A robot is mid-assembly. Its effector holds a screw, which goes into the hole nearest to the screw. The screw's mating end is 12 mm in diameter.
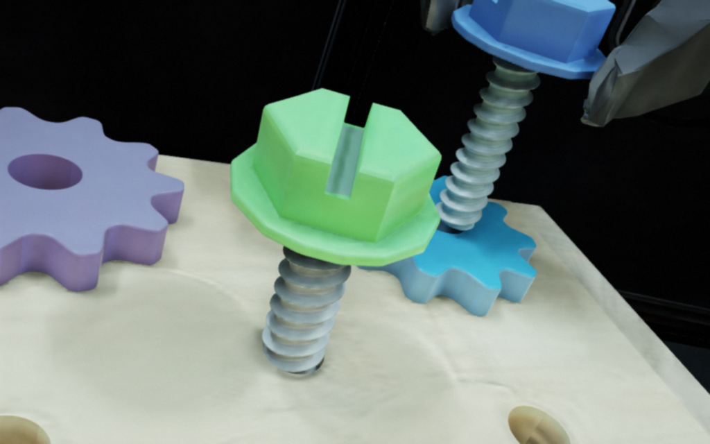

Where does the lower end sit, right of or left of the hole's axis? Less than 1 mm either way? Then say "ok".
right
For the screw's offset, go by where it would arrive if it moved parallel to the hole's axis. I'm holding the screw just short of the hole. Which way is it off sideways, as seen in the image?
Right.
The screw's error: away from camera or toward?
Toward the camera.
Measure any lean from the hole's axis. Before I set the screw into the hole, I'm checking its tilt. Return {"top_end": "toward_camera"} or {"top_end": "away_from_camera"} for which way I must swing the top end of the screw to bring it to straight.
{"top_end": "away_from_camera"}
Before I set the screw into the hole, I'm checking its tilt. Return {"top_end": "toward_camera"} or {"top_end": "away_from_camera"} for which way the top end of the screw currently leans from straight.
{"top_end": "toward_camera"}
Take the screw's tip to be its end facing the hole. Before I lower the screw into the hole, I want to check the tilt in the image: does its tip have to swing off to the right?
No
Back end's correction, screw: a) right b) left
a
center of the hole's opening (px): (441, 217)
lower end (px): (453, 218)
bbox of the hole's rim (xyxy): [416, 203, 465, 233]
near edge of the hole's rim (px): (435, 228)
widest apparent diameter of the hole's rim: 52 px
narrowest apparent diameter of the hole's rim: 23 px
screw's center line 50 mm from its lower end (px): (531, 28)
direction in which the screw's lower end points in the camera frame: [-0.25, 0.80, 0.55]
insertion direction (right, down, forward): [-0.31, 0.81, 0.49]
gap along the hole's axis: 2 mm
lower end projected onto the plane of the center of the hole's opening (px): (450, 223)
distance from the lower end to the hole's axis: 3 mm
